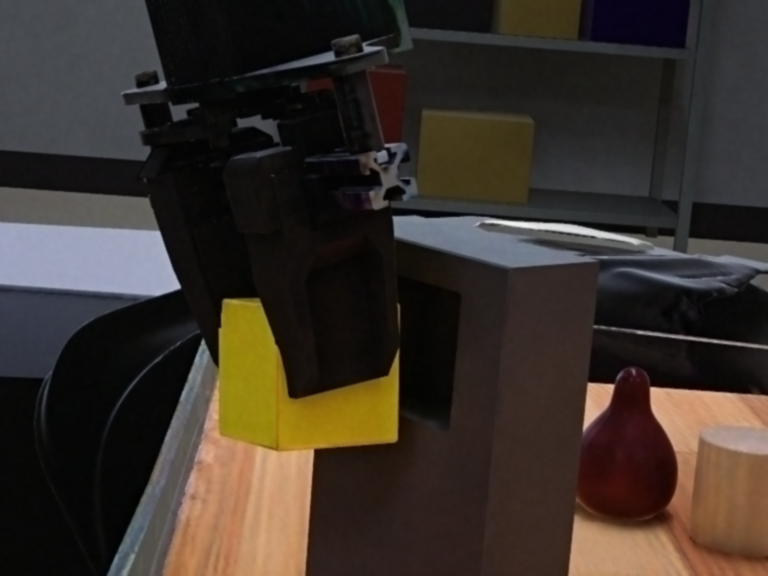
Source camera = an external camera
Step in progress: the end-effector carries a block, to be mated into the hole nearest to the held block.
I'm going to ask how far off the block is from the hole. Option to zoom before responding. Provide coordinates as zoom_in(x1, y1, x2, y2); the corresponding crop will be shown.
zoom_in(210, 150, 530, 470)
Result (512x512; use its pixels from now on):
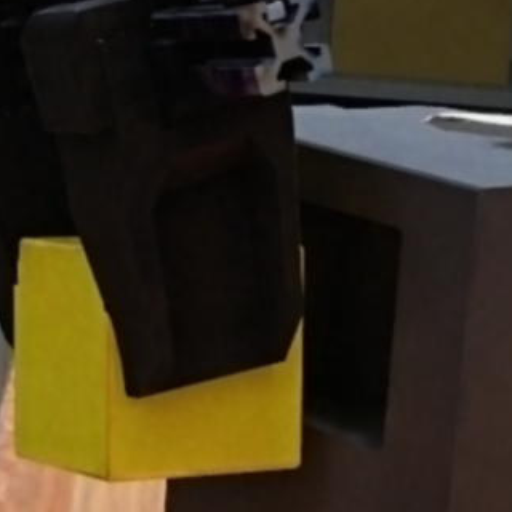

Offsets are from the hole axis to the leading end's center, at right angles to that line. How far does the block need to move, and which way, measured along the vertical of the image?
2.8 mm toward the top

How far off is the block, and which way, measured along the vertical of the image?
2.8 mm toward the bottom

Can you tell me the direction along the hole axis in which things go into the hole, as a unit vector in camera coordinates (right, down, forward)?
[0.77, -0.06, 0.64]

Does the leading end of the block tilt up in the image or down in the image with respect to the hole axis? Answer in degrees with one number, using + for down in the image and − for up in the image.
3.3

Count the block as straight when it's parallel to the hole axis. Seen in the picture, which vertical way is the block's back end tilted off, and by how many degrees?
Up, 3.3°

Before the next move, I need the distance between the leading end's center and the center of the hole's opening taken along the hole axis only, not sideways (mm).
6.0

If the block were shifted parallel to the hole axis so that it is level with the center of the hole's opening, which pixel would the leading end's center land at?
[283, 343]

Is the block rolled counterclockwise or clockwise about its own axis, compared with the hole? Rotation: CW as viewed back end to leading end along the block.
Counterclockwise

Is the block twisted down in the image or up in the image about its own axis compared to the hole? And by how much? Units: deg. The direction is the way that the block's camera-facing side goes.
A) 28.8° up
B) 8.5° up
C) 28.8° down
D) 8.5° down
B

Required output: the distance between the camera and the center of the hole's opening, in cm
36.9 cm

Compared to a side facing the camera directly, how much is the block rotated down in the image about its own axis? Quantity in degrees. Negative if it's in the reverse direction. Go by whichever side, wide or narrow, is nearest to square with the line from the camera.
6.7

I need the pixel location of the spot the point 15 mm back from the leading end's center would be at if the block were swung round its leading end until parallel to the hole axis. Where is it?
[162, 357]

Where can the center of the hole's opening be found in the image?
[321, 318]

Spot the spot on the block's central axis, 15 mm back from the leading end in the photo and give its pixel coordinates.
[153, 352]

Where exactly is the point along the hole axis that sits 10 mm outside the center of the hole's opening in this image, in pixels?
[264, 324]

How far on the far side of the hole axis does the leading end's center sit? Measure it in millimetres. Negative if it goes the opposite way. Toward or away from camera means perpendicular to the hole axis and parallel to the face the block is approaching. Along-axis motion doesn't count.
8.7

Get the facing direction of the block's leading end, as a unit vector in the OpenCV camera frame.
[0.85, -0.02, 0.52]

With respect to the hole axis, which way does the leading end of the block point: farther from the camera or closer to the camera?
Closer

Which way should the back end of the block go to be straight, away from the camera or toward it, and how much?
Toward the camera, 7.8 degrees.

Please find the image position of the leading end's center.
[249, 347]
